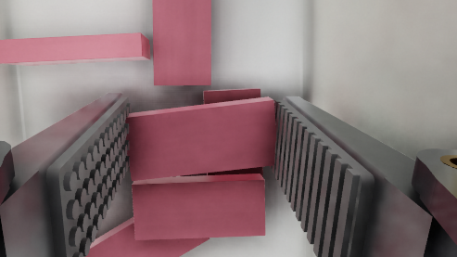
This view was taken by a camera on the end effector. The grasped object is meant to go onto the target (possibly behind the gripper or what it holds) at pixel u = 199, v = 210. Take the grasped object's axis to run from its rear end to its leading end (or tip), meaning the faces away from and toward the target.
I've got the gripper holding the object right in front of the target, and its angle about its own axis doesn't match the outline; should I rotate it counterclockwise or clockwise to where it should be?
Rotate it 5° clockwise.

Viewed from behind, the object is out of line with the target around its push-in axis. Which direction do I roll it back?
Clockwise

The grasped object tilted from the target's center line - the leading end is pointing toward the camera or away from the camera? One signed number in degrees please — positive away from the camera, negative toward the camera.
-5

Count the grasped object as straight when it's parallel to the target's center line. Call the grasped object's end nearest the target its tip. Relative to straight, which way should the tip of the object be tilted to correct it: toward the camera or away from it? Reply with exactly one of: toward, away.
away

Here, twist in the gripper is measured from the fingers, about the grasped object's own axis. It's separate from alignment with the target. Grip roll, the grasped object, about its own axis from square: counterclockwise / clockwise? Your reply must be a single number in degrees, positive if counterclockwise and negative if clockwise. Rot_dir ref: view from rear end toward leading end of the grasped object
8

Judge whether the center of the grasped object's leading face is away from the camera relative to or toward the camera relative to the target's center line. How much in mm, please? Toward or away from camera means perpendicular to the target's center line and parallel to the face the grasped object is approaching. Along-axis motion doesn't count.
toward, 26 mm

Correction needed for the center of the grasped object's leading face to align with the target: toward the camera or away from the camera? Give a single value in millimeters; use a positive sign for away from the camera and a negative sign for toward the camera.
26
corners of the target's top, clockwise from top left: (130,183), (265,178), (266,236), (134,241)
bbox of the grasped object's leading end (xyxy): [126, 96, 273, 172]
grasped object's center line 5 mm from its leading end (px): (200,139)
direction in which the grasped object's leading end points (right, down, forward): [0.01, -0.19, 0.98]
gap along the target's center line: 4 mm
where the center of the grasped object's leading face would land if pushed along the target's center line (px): (200,133)
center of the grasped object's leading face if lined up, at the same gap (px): (199,215)
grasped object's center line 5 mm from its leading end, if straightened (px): (200,138)
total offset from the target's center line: 27 mm
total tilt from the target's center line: 5°
